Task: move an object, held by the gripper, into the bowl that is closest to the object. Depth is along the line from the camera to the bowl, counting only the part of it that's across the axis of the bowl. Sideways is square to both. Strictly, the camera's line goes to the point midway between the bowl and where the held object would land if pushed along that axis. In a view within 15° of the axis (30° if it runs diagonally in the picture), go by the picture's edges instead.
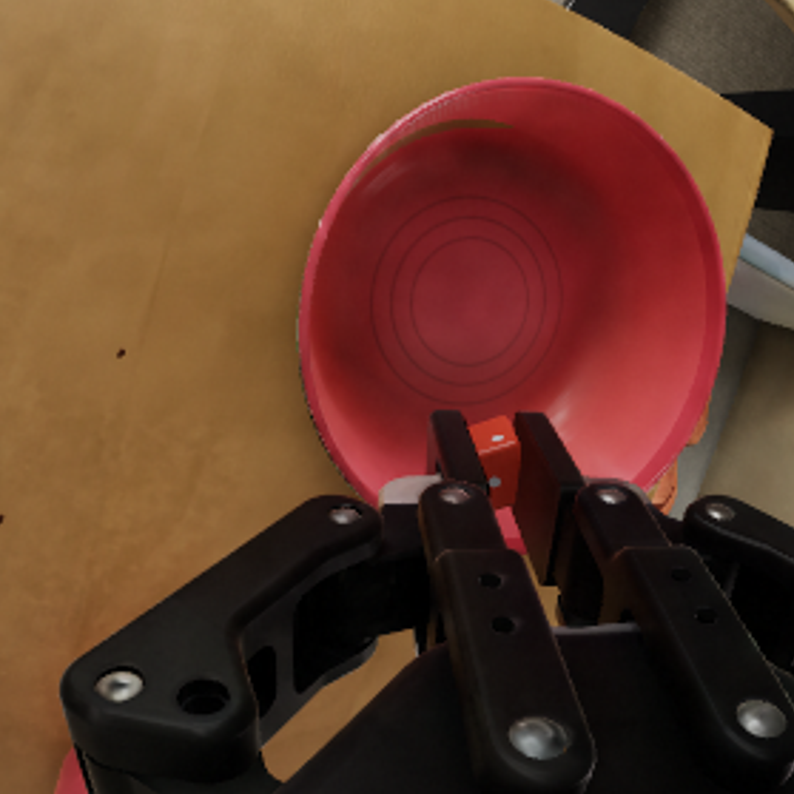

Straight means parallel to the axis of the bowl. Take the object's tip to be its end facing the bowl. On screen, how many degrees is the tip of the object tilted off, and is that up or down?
12°, up

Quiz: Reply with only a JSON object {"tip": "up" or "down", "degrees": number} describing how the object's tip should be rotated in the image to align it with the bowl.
{"tip": "down", "degrees": 12}
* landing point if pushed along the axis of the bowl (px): (465, 436)
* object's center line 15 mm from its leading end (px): (494, 481)

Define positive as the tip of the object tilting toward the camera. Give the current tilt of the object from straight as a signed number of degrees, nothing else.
-10

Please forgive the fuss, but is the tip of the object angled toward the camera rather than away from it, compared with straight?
No
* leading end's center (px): (483, 451)
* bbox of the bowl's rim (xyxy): [309, 85, 720, 547]
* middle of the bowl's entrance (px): (543, 327)

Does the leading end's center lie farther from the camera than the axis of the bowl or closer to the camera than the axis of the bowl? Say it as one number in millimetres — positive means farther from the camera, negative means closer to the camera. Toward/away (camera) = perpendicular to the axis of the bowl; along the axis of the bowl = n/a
-4.8

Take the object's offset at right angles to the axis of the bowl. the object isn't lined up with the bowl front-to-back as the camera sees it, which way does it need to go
back, away from the camera
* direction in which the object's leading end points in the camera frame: [0.01, -0.43, 0.90]
